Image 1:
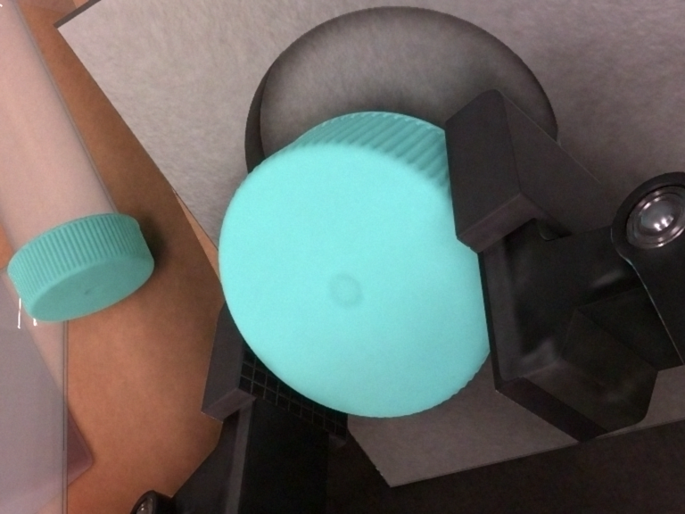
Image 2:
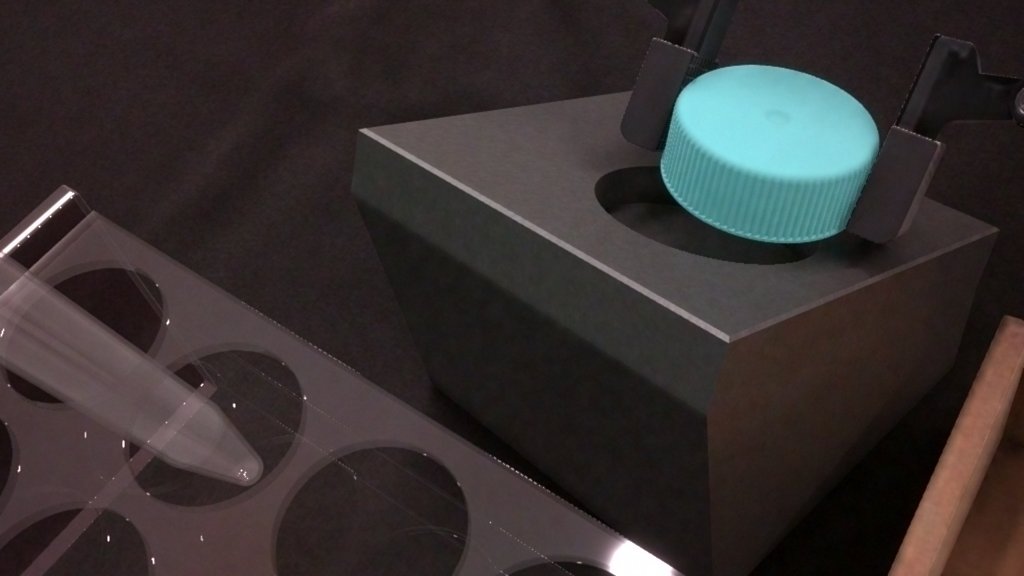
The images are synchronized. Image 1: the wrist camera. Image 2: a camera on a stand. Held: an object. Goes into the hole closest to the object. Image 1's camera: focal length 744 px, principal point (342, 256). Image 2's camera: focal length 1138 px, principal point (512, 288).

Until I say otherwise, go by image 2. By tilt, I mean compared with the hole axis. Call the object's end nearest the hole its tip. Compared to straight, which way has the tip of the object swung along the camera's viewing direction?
Away from the camera
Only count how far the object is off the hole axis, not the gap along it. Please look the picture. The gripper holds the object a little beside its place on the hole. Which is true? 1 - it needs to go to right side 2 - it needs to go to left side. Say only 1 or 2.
2
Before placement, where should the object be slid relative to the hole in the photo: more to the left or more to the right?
It should be slid more to the left.
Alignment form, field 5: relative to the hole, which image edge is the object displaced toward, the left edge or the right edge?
Right edge
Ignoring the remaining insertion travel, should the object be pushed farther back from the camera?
No.
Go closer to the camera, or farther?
Closer.
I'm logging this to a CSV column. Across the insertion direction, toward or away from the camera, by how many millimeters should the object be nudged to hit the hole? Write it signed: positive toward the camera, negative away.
4
